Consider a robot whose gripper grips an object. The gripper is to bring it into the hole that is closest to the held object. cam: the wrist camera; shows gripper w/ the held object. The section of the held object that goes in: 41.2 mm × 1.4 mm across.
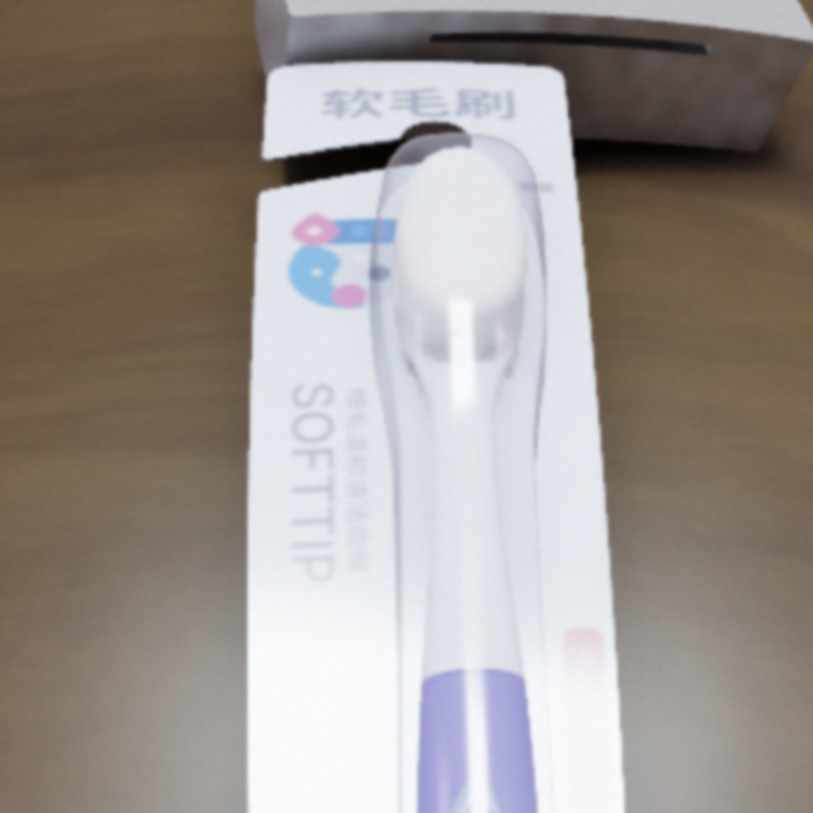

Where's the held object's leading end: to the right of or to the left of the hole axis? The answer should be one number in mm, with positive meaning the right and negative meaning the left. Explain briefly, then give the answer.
Leading end at (415,63), hole at (574,39)
Gap along the axis ≈ 3.7 mm
Pushed straight in, it lands at (411,50)
Its miss has a component of 157.2 px to the left
Scale that way ≈ 6.95 px/mm
Offset = 157.2 / 6.95 = 22.6 mm
So: -22.6
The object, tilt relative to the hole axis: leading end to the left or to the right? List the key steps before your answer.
Leading end at (415,63)
50 mm back along its center line: (422,290)
If it were straight, that would be at (483,280)
The difference has a component of 61.2 px to the left
At about 7.95 px/mm, that's 61.2 / 7.95 = 7.7 mm
Its back end leans asin(7.7 / 50) = 9° that way, so its leading end points to the right
So: Right
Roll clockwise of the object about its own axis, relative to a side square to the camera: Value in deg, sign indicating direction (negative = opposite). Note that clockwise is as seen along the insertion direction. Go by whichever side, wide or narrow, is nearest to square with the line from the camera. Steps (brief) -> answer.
Across its leading end, its midline runs from (271,67) to (558,68)
Square to the camera, that would run from (271,72) to (559,63)
So it's rolled about 3° clockwise
So: 3
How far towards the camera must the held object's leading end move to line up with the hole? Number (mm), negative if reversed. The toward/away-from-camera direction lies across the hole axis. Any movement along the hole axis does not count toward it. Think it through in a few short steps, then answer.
Leading end at (415,63), hole at (574,39)
Gap along the axis ≈ 3.7 mm
Pushed straight in, it lands at (411,50)
Its miss has a component of 29.8 px nearer to the camera
Scale that way ≈ 4.49 px/mm
Offset = 29.8 / 4.49 = 6.6 mm
So: -6.6
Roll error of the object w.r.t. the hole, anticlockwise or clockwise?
Anticlockwise
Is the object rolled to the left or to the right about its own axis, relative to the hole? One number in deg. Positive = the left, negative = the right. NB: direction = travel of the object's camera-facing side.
5
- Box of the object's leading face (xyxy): [271, 61, 558, 69]
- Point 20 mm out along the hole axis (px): (606,114)
